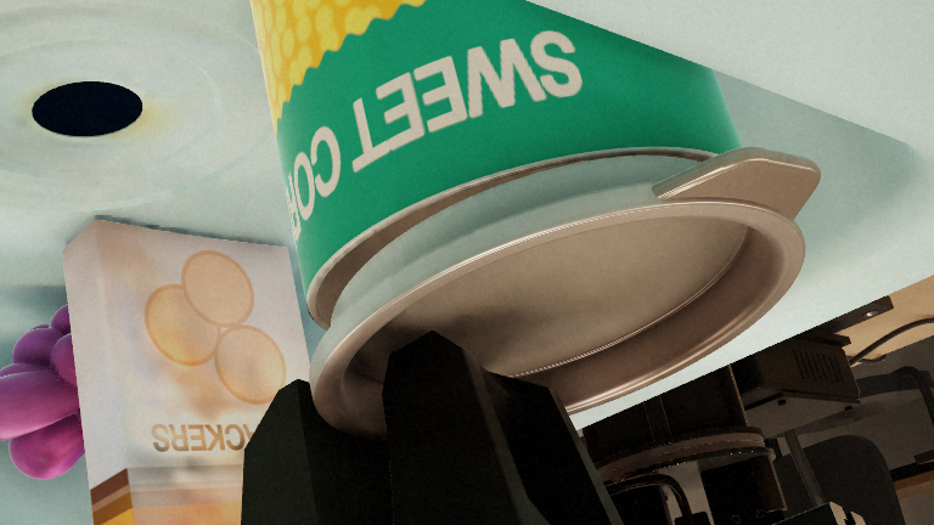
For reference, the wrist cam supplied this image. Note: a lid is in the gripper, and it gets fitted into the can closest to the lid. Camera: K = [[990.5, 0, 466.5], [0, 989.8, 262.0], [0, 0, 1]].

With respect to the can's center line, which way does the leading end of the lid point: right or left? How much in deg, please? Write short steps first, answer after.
Leading end at (540, 282)
10 mm back along its center line: (565, 352)
If it were straight, that would be at (561, 356)
The difference has a component of 4.7 px right
At about 8.14 px/mm, that's 4.7 / 8.14 = 0.6 mm
Its rear end leans asin(0.6 / 10) = 3° that way, so its leading end points left
So: left, 3 degrees
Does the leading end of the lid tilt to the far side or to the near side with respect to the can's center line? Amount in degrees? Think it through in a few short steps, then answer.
If it were straight, the lid would be seen about 71° from end-on
It's seen about 66° from end-on
Its rear end leans 71 - 66 = 5° to the near side, so its leading end points to the far side
So: far side, 5 degrees
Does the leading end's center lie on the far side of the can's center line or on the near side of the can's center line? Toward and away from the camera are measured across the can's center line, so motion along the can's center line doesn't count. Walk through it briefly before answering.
Leading end at (540, 282), can at (533, 266)
Gap along the axis ≈ 3.7 mm
Pushed straight in, it lands at (533, 256)
Its miss has a component of 9.3 px to the near side
Scale that way ≈ 2.61 px/mm
Offset = 9.3 / 2.61 = 3.6 mm
So: near side
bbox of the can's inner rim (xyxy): [315, 155, 747, 344]
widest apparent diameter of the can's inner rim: 445 px
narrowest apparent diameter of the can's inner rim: 153 px
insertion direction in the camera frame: [-0.23, -0.91, 0.36]
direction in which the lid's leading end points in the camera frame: [-0.27, -0.86, 0.44]
